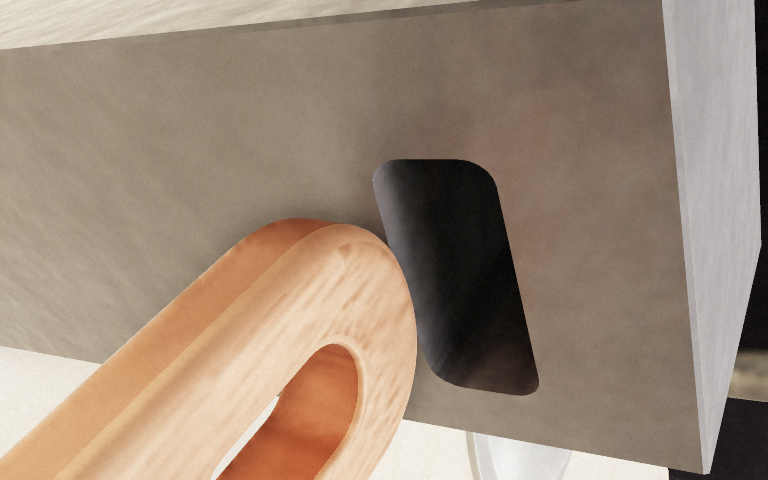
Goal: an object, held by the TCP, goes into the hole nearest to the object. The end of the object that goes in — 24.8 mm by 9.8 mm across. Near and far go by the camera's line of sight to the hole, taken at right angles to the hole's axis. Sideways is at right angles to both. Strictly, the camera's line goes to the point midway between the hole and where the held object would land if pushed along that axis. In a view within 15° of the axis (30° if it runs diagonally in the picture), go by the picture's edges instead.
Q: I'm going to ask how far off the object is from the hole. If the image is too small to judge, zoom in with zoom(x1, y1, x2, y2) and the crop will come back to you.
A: zoom(200, 10, 670, 480)
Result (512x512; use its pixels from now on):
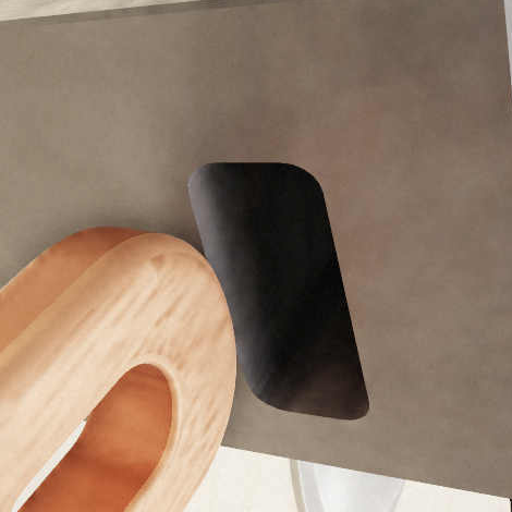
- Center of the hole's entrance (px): [280, 300]
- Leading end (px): [194, 293]
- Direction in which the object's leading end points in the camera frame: [0.52, -0.57, 0.64]
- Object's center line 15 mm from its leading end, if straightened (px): [107, 412]
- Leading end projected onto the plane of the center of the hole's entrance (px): [205, 279]
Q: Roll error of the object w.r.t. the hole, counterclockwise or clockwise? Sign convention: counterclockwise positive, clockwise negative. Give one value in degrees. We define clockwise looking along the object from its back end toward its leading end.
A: -1
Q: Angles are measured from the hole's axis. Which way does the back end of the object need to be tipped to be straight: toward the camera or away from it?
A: The back end needs to be tipped toward the camera.
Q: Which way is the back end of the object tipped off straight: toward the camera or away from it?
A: The back end is tipped away from the camera.
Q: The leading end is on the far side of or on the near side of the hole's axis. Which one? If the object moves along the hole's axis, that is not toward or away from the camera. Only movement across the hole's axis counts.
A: Far side
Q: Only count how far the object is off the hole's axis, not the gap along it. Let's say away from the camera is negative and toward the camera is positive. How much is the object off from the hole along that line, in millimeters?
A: -3.2 mm
